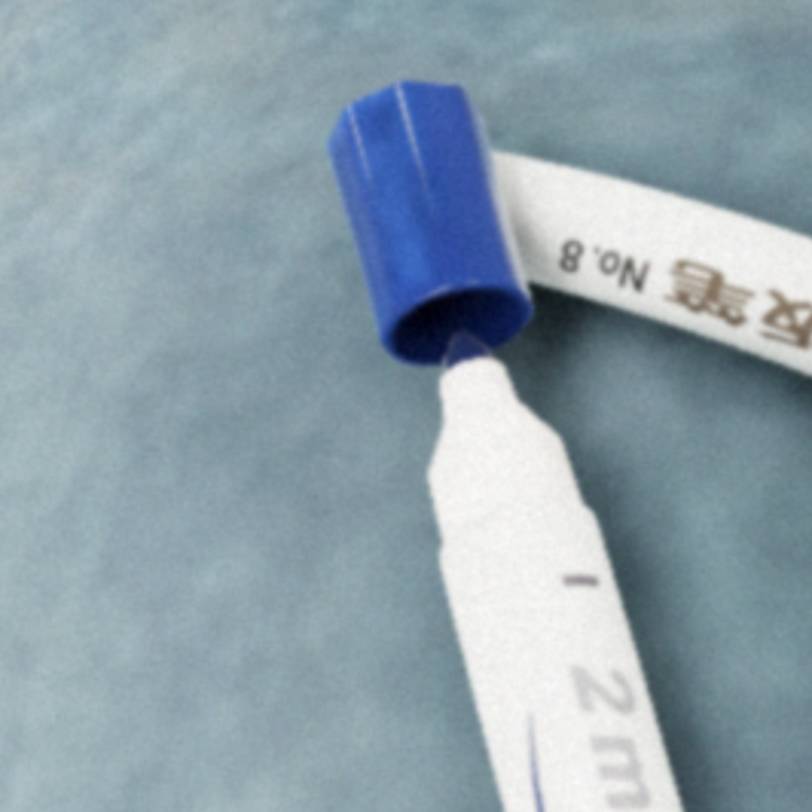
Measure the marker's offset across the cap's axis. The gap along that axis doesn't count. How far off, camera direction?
1.7 mm too far from the camera.
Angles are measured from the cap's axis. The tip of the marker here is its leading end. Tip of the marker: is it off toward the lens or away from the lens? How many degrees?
Away from the lens, 6°
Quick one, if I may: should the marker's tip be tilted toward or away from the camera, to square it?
Toward
